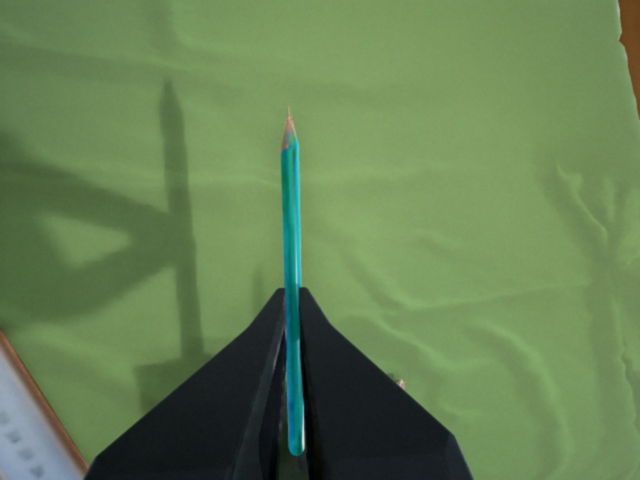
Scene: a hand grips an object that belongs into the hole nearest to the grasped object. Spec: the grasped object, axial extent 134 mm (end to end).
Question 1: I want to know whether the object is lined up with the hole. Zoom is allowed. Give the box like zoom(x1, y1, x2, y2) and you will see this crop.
zoom(240, 360, 350, 470)
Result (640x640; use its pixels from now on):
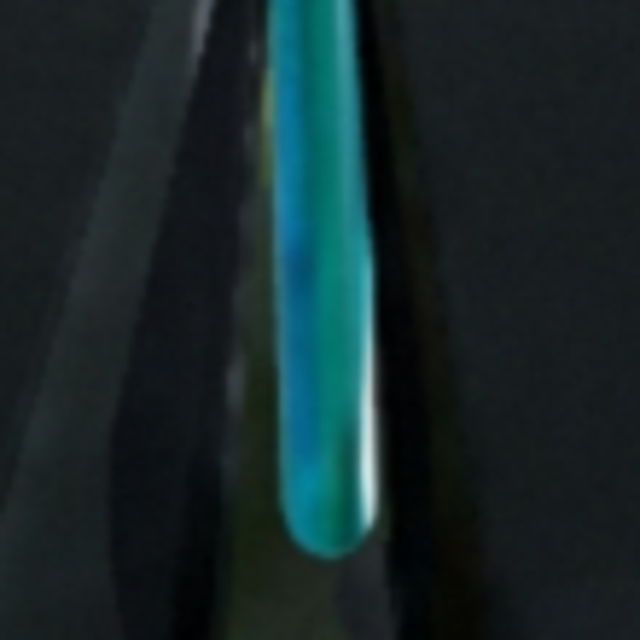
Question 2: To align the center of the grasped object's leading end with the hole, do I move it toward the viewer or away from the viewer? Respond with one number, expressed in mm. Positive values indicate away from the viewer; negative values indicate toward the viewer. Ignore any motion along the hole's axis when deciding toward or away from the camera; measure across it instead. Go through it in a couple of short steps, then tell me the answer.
Leading end at (329, 519), hole at (388, 593)
Gap along the axis ≈ 2.6 mm
Pushed straight in, it lands at (334, 553)
Its miss has a component of 53.3 px away from the viewer
Scale that way ≈ 11.85 px/mm
Offset = 53.3 / 11.85 = 4.5 mm
Answer: -4.5
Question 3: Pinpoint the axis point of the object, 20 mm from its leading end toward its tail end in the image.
(322, 254)
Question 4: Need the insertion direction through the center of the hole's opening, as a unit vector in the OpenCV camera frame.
[0.13, 0.98, 0.12]
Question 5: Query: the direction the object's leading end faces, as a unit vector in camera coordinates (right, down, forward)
[0.01, 0.99, 0.12]
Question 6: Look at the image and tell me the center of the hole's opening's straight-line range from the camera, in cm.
14.8 cm
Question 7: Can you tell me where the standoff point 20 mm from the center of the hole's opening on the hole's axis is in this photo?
(348, 324)
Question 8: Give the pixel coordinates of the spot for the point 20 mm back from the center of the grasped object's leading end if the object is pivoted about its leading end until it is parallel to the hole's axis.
(289, 257)
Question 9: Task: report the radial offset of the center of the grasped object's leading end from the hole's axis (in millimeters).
5.5
